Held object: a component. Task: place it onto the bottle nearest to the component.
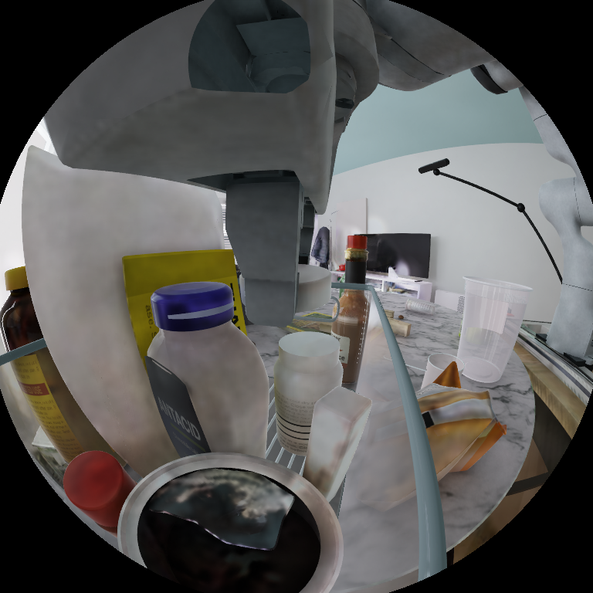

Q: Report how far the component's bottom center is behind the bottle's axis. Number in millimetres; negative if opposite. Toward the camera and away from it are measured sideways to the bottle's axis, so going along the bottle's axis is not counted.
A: -21

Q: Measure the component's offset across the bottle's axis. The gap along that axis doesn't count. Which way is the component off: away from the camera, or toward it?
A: toward

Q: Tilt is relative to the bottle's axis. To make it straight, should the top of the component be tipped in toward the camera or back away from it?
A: It should be tipped 7 degrees back away from the camera.

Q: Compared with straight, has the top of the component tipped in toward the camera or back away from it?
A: It has tipped 7 degrees in toward the camera.

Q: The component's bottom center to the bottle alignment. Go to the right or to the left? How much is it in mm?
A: 14 mm right

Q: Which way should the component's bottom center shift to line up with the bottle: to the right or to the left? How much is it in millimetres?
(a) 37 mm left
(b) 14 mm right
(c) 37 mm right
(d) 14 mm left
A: b

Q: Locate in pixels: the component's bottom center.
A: (286, 295)

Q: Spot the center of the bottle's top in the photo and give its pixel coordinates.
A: (309, 342)

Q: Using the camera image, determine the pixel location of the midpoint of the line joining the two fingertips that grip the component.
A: (286, 296)

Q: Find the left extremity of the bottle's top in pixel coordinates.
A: (278, 341)

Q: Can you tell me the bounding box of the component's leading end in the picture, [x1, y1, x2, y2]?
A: [241, 283, 330, 313]

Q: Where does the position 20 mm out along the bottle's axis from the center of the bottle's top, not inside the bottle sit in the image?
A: (310, 313)

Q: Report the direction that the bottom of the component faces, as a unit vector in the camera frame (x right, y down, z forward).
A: [0.02, 0.94, 0.33]

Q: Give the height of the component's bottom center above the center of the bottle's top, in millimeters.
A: 36

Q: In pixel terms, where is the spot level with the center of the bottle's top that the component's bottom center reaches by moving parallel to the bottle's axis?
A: (286, 356)

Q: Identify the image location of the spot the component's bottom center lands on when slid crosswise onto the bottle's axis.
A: (311, 289)
